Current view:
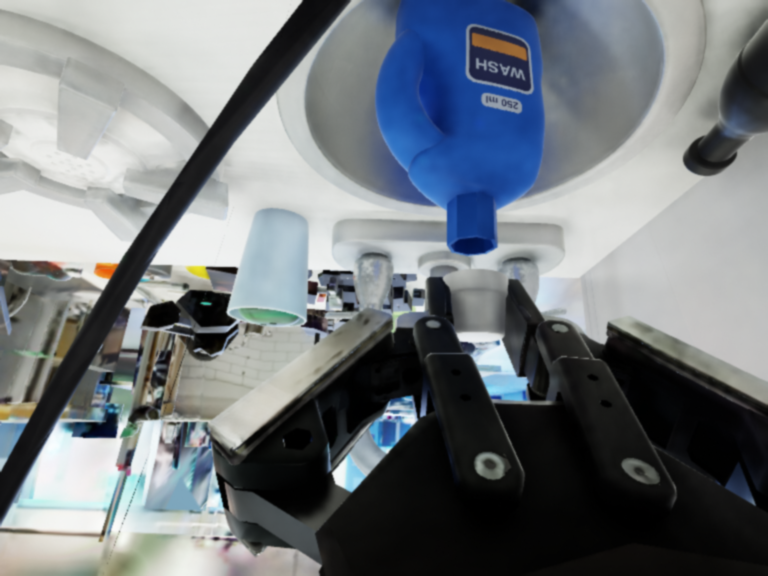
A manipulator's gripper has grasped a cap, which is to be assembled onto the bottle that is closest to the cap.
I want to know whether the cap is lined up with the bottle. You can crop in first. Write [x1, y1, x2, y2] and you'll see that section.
[390, 210, 560, 380]
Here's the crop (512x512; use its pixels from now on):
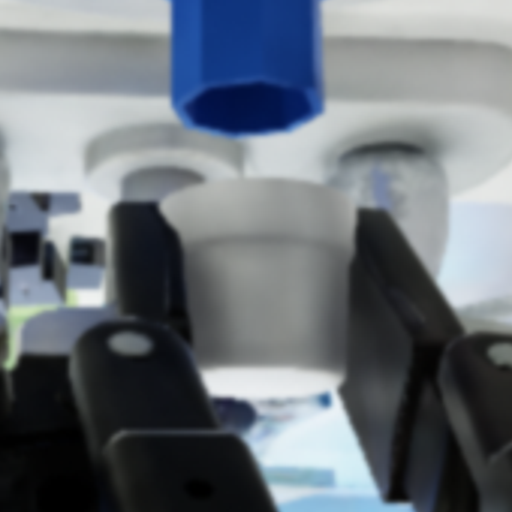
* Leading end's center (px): (254, 210)
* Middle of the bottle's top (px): (247, 109)
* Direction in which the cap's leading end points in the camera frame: [0.05, -0.95, 0.31]
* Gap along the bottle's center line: 13.6 mm
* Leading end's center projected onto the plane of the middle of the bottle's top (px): (252, 114)
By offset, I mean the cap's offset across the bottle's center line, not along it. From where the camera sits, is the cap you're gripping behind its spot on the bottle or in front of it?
Behind
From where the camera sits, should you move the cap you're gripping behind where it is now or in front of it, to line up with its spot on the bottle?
In front
